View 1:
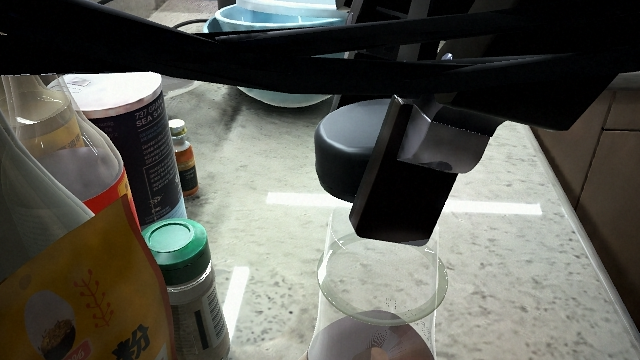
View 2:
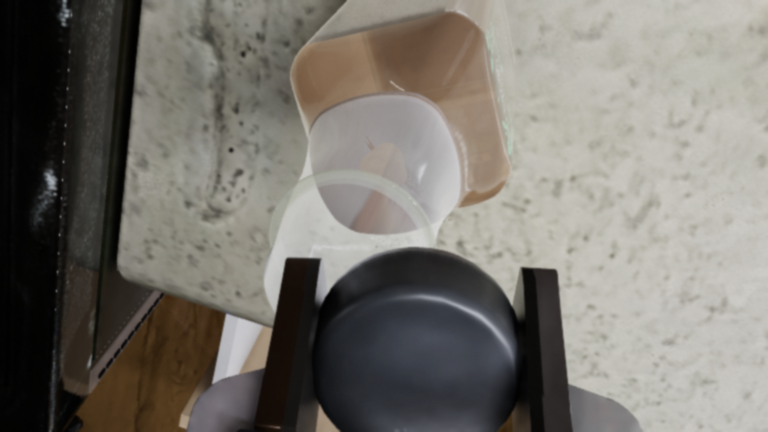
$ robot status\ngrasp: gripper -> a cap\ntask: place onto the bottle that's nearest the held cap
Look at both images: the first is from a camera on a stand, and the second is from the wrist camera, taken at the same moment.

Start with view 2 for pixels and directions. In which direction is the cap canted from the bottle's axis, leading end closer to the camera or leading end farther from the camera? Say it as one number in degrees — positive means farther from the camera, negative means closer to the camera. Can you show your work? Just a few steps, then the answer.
If it were straight, the cap would be seen about 38° from end-on
It's seen about 32° from end-on
Its rear end leans 38 - 32 = 6° closer to the camera, so its leading end points farther from the camera
=> +6

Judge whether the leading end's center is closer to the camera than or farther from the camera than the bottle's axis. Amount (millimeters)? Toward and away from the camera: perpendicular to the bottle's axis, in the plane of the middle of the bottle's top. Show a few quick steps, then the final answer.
View 2: leading end at (417, 334), bottle at (334, 291)
View 1: leading end at (382, 170), bottle at (383, 222)
Let g be the gap along the axis, d the offset away from view 2's camera, and s the offset to the right in view 2
s ≈ 18.5 mm
In view 2 it looks 2.0 mm out along the axis: 0.6 g + 0.8 d - 0.08 s = 2.0
In view 1 it looks -1.5 mm across the axis (right is positive): 0.99 d - 0.1 s = -1.5
Solving: g = 5.3 mm, d = 0.4 mm
=> farther, 0.4 mm

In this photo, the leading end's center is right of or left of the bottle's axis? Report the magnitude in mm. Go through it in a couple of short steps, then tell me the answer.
Leading end at (417, 334), bottle at (334, 291)
Gap along the axis ≈ 5.2 mm
Pushed straight on, it lands at (420, 319)
Its miss has a component of 89.9 px right
Scale that way ≈ 4.86 px/mm
Offset = 89.9 / 4.86 = 18.5 mm
=> right, 18.5 mm

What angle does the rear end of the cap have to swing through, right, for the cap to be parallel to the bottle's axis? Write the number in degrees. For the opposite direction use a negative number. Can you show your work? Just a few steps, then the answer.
Leading end at (417, 334)
10 mm back along its center line: (415, 363)
If it were straight, that would be at (410, 367)
The difference has a component of 3.7 px right
At about 5.35 px/mm, that's 3.7 / 5.35 = 0.7 mm
Its rear end leans asin(0.7 / 10) = 4° that way, so its leading end points left
=> -4
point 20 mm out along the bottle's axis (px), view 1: (388, 162)
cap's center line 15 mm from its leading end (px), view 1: (379, 125)
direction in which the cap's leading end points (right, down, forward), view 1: [0.12, 0.86, 0.50]
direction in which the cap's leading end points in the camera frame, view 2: [0.07, -0.39, 0.92]
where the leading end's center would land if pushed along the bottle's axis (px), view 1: (381, 184)

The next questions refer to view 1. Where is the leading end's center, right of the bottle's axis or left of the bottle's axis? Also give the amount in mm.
left, 1.3 mm

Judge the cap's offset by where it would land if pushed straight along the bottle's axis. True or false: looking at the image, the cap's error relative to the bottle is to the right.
False

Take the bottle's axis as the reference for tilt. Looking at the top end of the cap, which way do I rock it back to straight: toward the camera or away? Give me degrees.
Toward the camera, 3°

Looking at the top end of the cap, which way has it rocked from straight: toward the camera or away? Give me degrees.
Away from the camera, 3°
